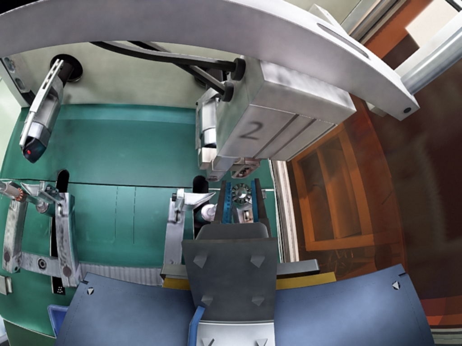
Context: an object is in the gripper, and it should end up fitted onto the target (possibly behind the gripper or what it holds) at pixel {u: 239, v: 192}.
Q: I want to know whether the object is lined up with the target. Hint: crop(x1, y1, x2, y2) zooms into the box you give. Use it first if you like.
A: crop(200, 160, 300, 260)
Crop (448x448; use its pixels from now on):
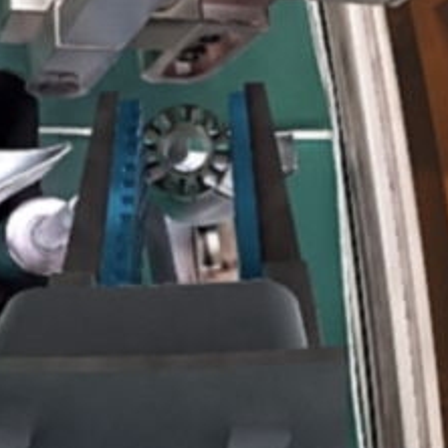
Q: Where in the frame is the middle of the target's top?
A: x=175, y=145
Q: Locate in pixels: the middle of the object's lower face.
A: x=187, y=157
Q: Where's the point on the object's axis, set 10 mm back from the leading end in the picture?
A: x=185, y=150
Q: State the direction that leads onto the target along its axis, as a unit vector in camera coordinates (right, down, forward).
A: [-0.32, 0.34, 0.89]
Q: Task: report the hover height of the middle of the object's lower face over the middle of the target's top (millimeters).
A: 5
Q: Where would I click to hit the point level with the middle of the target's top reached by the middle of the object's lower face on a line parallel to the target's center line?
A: x=178, y=163
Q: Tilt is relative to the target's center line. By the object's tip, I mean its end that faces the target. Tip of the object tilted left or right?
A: Right
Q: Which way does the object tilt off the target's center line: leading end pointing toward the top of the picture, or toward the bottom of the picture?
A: Up
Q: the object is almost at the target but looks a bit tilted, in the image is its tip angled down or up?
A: its tip is angled up.
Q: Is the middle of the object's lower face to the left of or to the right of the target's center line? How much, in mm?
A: 0 mm
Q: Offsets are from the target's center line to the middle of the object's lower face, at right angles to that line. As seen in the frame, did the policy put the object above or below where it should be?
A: Below
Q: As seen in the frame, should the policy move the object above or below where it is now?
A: Above
